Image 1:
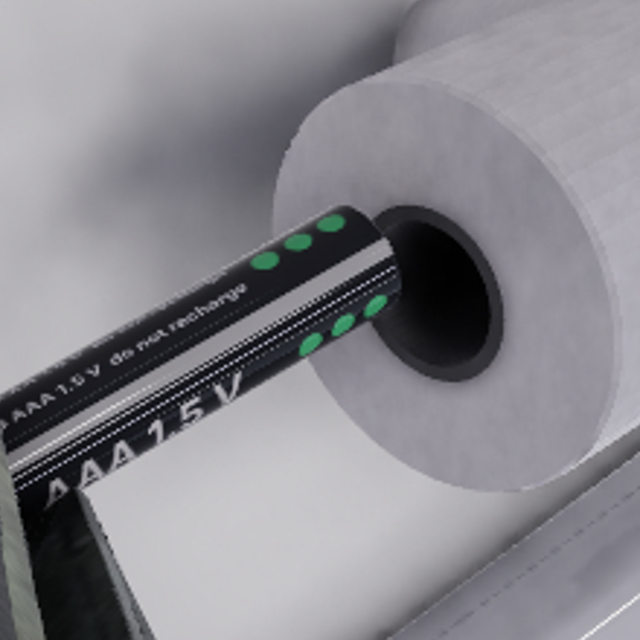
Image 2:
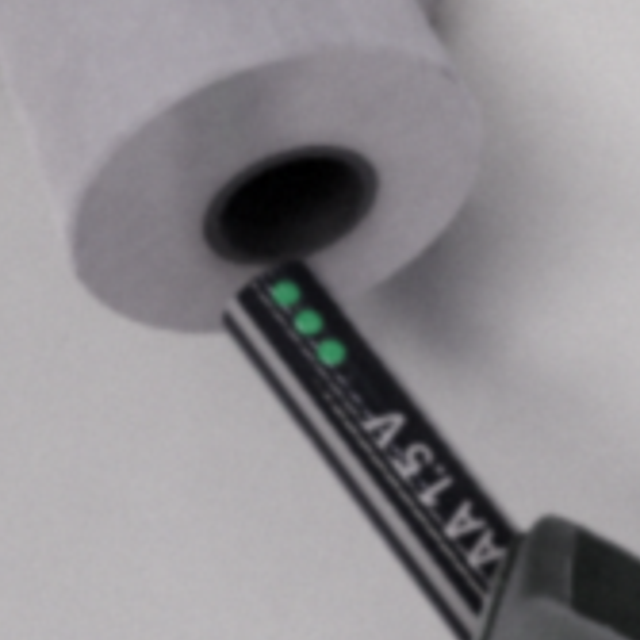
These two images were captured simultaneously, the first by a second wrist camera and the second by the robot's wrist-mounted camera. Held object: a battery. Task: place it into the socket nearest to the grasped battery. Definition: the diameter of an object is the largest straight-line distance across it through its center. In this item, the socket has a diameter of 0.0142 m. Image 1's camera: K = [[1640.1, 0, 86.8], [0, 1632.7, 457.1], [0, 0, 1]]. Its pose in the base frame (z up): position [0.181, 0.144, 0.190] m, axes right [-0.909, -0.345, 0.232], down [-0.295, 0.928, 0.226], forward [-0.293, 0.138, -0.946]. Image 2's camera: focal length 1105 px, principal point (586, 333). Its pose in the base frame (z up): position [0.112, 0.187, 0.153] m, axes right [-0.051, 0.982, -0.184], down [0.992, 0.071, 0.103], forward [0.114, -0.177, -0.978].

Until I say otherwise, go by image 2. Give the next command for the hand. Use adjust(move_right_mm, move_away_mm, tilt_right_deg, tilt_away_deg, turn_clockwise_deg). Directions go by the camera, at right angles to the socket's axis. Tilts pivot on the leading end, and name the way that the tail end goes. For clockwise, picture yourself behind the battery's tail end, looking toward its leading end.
adjust(5.5, -2.7, -12, -9, 0)
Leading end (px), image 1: (367, 253)
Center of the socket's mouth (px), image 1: (427, 294)
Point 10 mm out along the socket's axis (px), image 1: (351, 335)
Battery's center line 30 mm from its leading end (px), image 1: (83, 417)
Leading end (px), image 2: (266, 292)
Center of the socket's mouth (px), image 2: (293, 208)
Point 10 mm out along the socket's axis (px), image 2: (331, 290)
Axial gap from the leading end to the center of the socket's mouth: 6 mm
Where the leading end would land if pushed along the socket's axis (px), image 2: (245, 245)
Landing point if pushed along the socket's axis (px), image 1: (412, 231)
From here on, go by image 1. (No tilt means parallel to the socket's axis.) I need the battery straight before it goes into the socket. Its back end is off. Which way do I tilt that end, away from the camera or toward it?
Toward the camera.
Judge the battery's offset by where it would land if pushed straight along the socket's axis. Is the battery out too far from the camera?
No
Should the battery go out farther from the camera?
Yes
